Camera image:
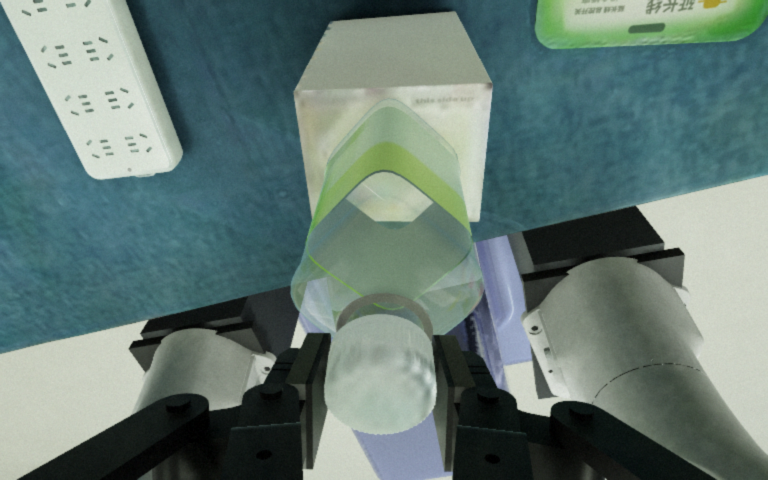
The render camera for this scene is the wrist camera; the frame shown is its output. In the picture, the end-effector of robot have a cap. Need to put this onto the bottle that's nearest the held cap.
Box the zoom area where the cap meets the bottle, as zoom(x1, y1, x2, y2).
zoom(270, 240, 480, 450)
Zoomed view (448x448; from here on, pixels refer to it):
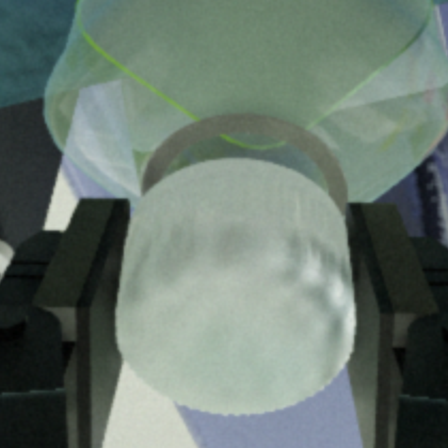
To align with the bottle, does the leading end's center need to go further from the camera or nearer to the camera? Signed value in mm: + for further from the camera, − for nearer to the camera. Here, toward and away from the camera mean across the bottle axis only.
2
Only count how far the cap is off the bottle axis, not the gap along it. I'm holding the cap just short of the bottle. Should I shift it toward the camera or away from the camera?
I should shift it away from the camera.
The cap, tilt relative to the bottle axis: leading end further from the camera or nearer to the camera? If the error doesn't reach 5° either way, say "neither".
neither
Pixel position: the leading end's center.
[237, 244]
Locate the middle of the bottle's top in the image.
[244, 198]
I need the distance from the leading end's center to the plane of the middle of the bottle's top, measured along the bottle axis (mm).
11 mm
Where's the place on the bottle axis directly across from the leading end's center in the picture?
[241, 253]
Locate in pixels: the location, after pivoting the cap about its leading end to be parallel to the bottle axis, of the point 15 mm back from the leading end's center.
[233, 327]
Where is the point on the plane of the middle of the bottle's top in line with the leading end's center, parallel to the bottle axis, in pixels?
[240, 189]
